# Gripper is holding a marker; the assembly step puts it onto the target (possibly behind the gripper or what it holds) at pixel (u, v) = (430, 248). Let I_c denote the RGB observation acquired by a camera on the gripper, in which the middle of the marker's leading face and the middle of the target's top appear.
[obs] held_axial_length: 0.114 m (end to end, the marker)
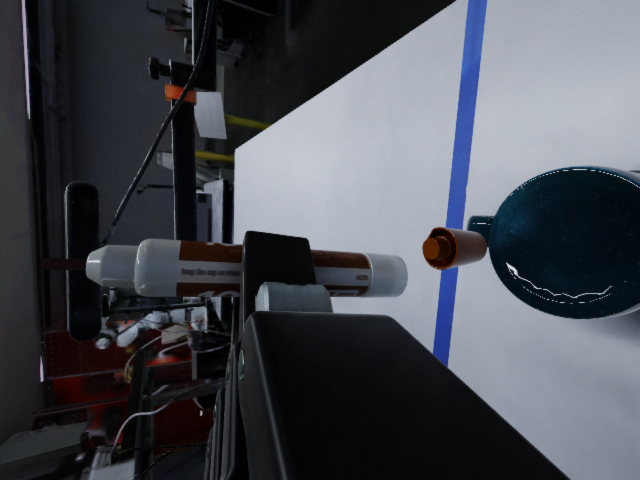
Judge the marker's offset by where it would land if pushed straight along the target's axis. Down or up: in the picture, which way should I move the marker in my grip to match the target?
up

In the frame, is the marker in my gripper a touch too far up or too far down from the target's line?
down

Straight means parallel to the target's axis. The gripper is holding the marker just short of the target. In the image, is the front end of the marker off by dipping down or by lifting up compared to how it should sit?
down

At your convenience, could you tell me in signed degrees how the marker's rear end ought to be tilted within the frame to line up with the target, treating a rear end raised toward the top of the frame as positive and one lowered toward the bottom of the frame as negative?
-6°

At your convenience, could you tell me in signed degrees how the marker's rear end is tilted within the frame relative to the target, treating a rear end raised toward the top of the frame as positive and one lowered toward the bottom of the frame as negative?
+6°

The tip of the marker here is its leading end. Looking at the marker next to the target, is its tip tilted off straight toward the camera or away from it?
Its tip is tilted off toward the camera.

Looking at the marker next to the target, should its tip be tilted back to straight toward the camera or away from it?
Its tip should be tilted back away from the camera.

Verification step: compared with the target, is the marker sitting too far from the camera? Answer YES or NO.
YES

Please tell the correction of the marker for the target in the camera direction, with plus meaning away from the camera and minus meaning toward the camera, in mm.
-6.7 mm

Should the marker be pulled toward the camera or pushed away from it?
pulled
